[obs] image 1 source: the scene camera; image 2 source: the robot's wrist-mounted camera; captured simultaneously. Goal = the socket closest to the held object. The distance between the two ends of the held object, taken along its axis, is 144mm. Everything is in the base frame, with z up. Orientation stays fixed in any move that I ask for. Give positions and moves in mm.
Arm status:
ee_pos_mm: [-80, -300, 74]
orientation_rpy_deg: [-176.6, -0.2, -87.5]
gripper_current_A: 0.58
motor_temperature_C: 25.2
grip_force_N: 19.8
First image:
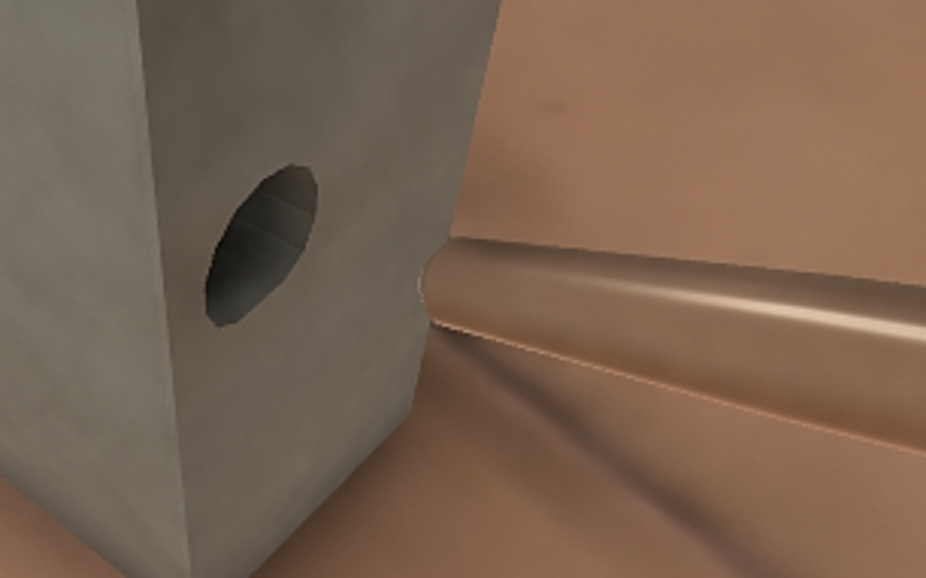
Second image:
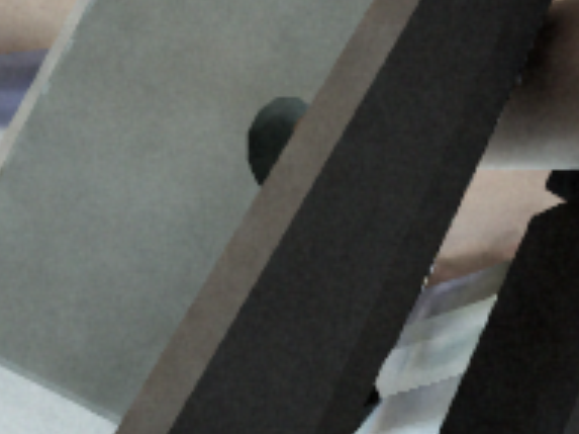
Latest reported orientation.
[-176.6, -0.2, -87.5]
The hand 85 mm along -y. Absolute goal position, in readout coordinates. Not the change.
[-80, -385, 74]
